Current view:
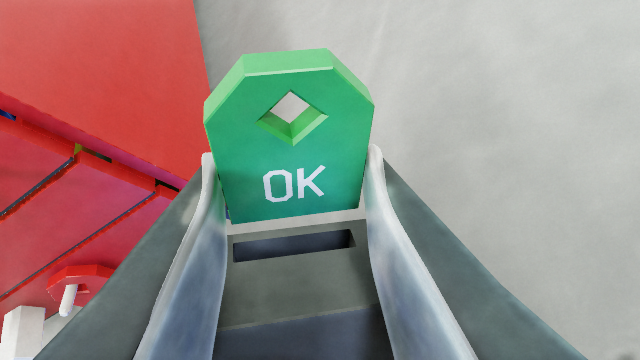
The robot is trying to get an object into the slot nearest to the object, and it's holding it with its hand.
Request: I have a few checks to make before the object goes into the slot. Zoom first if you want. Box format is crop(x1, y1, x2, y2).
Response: crop(140, 10, 490, 360)
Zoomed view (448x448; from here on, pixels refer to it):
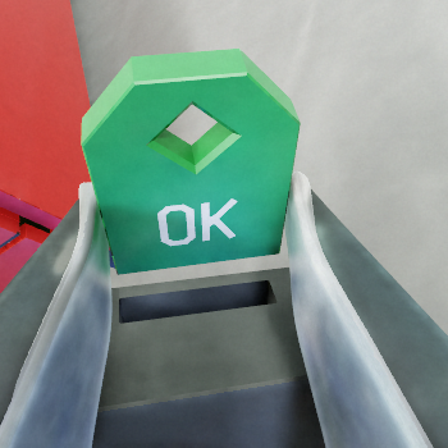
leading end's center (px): [198, 252]
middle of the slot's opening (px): [197, 300]
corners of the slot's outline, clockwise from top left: [118, 298], [268, 279], [277, 303], [119, 323]
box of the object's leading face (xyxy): [116, 229, 280, 275]
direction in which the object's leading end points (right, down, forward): [-0.02, 0.64, 0.77]
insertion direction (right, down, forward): [-0.01, 0.83, 0.56]
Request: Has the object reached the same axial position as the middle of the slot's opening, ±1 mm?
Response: no
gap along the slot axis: 1.22 cm
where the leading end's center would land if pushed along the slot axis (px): [199, 300]
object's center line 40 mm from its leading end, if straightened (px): [190, 29]
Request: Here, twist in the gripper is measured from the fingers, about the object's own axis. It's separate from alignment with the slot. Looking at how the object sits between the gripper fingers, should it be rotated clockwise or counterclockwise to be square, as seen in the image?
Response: Clockwise
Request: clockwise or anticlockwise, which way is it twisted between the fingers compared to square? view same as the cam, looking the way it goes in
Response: anticlockwise
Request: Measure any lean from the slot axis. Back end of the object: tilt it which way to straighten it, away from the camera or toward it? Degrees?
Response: Away from the camera, 16°
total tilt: 16°
